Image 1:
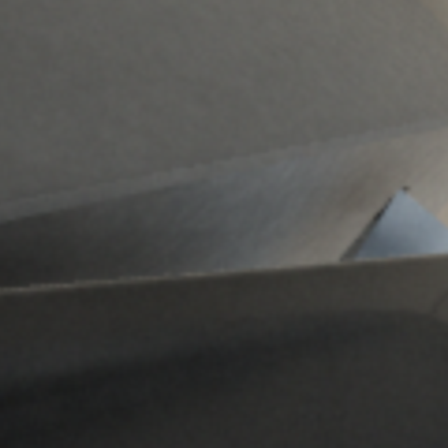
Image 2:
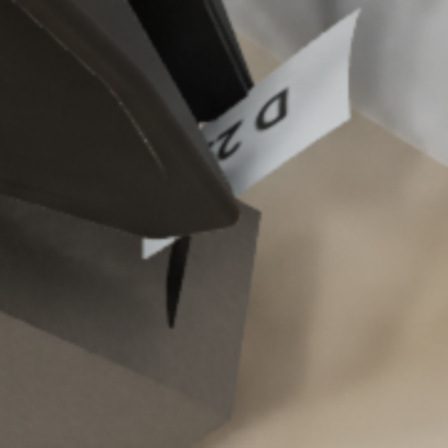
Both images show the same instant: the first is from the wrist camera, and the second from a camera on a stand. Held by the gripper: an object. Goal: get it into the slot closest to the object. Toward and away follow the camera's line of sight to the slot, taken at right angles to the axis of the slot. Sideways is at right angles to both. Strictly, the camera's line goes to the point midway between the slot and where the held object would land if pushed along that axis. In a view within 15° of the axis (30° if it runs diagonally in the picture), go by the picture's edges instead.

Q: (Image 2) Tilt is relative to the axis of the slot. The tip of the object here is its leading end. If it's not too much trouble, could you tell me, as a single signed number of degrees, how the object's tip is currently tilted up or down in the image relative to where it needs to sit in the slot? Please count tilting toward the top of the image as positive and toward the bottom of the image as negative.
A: +5°
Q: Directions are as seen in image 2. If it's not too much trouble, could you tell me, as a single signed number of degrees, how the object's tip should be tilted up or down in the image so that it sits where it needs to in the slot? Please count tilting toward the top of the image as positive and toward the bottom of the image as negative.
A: -5°
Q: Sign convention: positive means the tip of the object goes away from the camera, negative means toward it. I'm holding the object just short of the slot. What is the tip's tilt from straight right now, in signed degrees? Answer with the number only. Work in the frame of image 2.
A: -4
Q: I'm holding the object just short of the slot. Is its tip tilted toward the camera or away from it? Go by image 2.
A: Toward the camera.
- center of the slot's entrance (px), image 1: x=332, y=276
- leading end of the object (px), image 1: x=326, y=286
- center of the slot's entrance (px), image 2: x=176, y=265
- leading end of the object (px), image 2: x=146, y=205
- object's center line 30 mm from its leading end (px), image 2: x=305, y=90
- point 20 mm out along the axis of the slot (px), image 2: x=264, y=191
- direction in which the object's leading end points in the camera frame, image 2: [-0.70, 0.33, 0.64]
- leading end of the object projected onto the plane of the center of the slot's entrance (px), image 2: x=136, y=214
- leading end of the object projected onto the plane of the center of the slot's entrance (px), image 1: x=301, y=258
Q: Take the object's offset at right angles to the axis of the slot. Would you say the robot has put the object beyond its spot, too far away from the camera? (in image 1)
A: No
